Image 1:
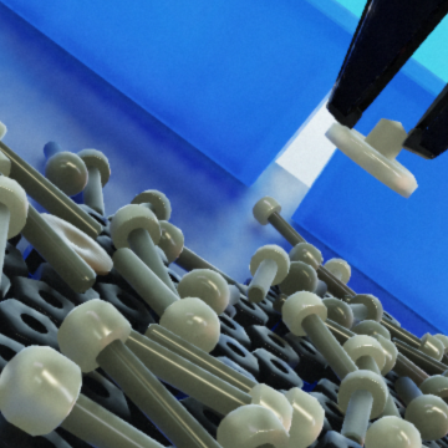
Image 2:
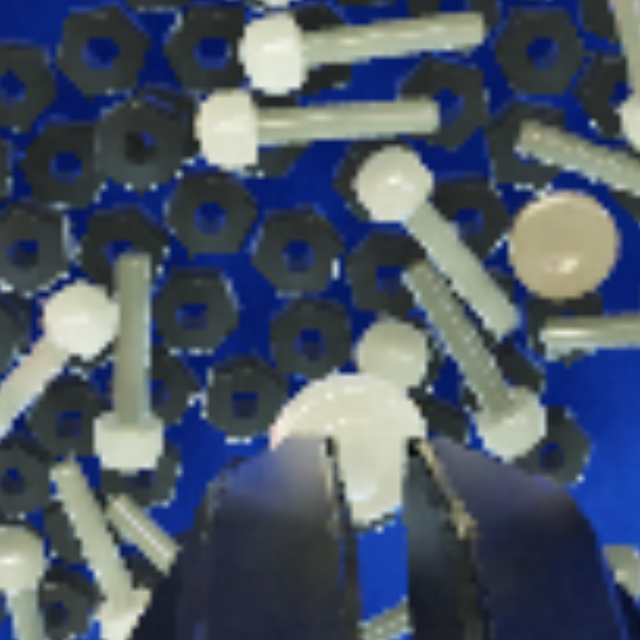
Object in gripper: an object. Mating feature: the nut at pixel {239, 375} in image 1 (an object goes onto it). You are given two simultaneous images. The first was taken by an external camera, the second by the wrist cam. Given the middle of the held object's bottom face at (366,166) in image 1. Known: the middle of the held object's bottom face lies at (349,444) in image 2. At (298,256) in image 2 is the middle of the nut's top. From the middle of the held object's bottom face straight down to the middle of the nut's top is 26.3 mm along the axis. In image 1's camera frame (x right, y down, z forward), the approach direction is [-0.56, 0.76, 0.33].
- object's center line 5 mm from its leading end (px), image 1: (395,128)
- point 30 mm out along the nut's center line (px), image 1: (411,157)
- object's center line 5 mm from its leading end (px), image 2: (353,477)
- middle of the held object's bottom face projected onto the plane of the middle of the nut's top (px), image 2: (328,305)
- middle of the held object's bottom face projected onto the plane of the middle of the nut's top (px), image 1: (223,350)
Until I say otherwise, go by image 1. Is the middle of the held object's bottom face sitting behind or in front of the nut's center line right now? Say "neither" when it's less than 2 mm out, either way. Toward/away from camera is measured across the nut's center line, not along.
behind
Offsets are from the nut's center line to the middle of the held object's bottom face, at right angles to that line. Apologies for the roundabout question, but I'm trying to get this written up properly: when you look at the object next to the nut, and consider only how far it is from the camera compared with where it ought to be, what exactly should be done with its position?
Move it closer to the camera
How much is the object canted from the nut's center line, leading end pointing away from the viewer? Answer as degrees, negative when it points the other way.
1
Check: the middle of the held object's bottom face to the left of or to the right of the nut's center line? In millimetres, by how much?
3.2 mm left
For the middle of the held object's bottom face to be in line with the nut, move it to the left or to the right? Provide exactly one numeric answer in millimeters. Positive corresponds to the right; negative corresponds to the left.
3.2
